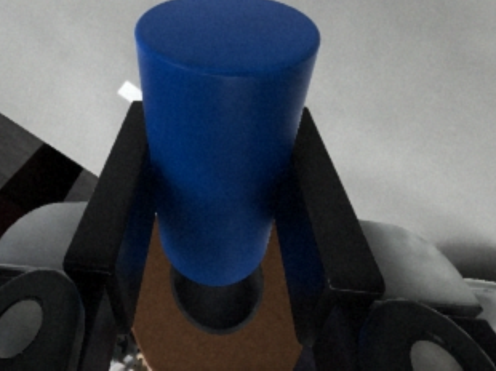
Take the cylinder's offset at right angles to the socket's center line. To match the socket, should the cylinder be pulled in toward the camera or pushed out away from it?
Pushed out
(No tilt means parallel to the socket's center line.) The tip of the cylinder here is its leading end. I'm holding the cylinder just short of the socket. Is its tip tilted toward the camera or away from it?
Toward the camera.
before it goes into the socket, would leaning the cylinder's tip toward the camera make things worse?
yes
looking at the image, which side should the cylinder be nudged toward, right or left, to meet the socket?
right
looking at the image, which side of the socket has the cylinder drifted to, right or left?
left
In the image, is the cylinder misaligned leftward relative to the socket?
Yes
